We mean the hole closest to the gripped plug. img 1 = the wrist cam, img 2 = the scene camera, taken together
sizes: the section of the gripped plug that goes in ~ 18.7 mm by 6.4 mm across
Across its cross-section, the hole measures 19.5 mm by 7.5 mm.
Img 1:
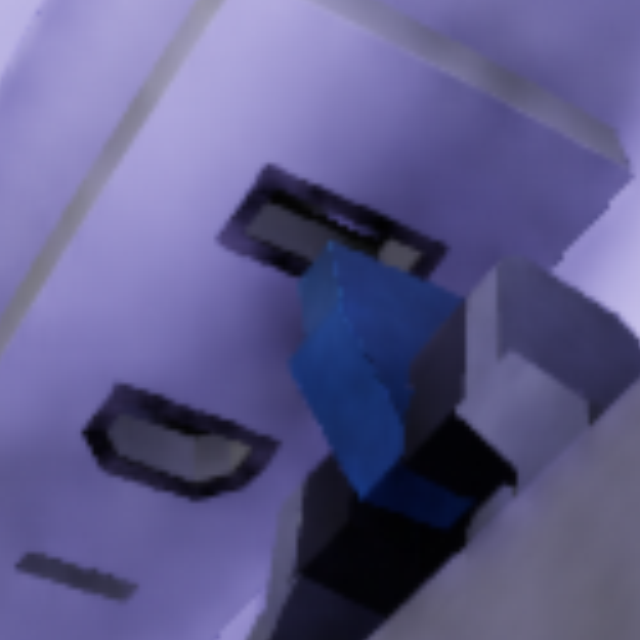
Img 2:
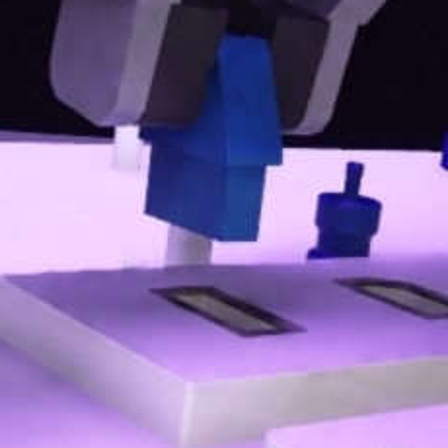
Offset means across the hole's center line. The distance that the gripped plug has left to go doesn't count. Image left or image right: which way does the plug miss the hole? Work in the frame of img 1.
Image right
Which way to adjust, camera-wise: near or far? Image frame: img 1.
Far.
